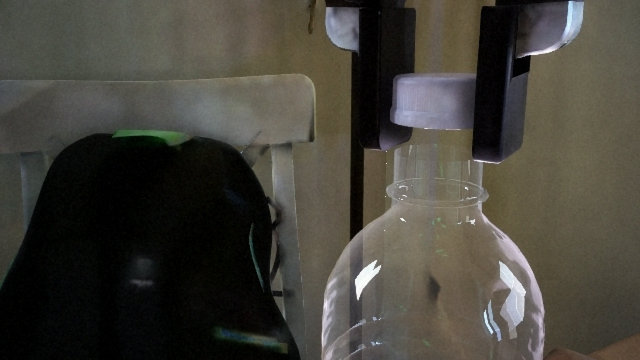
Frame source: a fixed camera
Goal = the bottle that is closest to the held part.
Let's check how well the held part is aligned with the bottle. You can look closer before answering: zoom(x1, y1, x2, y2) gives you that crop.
zoom(370, 50, 540, 220)
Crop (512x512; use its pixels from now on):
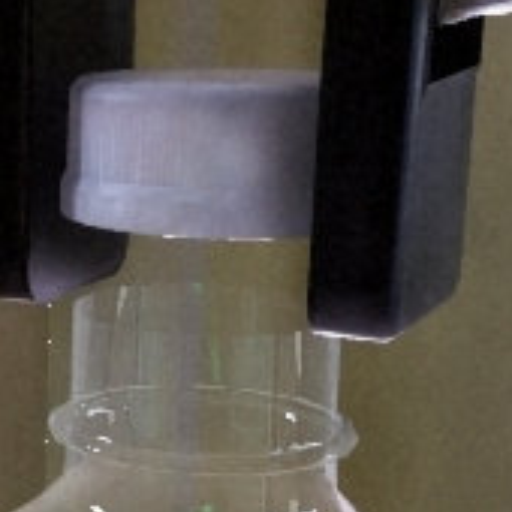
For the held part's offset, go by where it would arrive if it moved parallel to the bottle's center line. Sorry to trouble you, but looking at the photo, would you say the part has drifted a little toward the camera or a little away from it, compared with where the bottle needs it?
away
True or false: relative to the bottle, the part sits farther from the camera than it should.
True
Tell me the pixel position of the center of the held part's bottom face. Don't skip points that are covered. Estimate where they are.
[219, 214]
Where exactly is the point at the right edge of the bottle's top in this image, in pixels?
[359, 421]
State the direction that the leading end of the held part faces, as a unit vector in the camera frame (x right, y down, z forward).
[0.01, 0.97, 0.25]
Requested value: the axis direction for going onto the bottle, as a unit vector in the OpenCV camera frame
[0.00, 0.97, 0.24]
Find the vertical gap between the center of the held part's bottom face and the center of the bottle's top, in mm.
17.9
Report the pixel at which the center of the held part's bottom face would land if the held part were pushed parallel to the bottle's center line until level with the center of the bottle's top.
[210, 408]
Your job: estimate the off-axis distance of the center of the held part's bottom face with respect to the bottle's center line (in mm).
2.3
